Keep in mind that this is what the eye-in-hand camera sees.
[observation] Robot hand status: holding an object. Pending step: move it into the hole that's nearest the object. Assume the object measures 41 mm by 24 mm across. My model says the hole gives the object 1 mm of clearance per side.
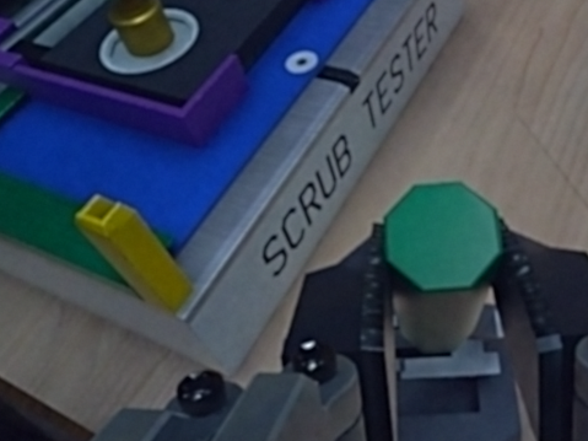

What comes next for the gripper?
Tilt the object's back end 17.1 degrees away from the camera, pivoting on its bottom. Move the object 9.3 mm left and 4.5 mm toward the camera. Then push it straight in.
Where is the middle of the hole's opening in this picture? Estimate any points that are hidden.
(417, 380)
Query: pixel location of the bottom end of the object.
(436, 342)
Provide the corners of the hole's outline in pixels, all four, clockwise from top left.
(359, 350), (473, 342), (480, 412), (358, 418)
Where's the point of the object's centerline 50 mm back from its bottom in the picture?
(438, 312)
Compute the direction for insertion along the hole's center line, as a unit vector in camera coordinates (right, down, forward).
[0.15, 0.60, 0.78]
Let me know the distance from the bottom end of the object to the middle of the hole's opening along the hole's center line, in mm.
17.3 mm
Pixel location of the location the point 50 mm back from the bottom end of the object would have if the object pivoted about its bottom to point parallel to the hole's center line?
(422, 264)
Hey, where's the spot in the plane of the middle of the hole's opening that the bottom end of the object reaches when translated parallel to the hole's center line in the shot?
(439, 363)
